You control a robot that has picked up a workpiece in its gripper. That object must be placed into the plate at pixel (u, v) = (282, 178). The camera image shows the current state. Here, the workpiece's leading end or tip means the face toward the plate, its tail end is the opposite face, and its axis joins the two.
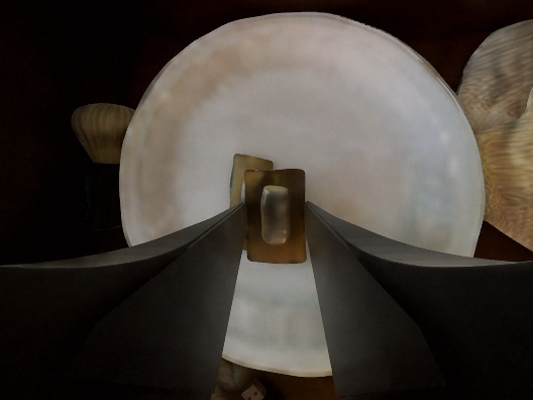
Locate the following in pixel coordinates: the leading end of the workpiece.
[274, 217]
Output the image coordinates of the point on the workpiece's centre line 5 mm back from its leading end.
[274, 221]
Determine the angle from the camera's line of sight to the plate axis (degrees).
4 deg
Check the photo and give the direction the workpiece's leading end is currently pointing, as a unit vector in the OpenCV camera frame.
[0.04, -0.17, 0.98]
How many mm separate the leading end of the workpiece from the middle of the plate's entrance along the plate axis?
Can't tell exactly when looking along the axis: roughly 11 to 26 mm. A look from the side would settle it.
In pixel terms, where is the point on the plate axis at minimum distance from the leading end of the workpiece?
[280, 177]
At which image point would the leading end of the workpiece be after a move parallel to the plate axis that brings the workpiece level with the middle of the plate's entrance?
[278, 212]
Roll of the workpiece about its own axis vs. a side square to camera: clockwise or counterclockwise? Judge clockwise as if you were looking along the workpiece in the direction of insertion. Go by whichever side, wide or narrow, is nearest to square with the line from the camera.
Counterclockwise
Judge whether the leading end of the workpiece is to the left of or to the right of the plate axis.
Left
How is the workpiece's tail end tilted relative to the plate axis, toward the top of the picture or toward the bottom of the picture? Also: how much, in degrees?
Unclear from this view: somewhere between 13 deg down and 46 deg down. I'd look again from closer, or from another side.
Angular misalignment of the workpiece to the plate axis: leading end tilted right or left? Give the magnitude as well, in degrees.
Hard to tell from this view: somewhere between 12 deg left and 21 deg right. I'd look again from closer, or from another side.
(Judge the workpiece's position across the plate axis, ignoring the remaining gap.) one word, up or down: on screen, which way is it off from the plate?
down
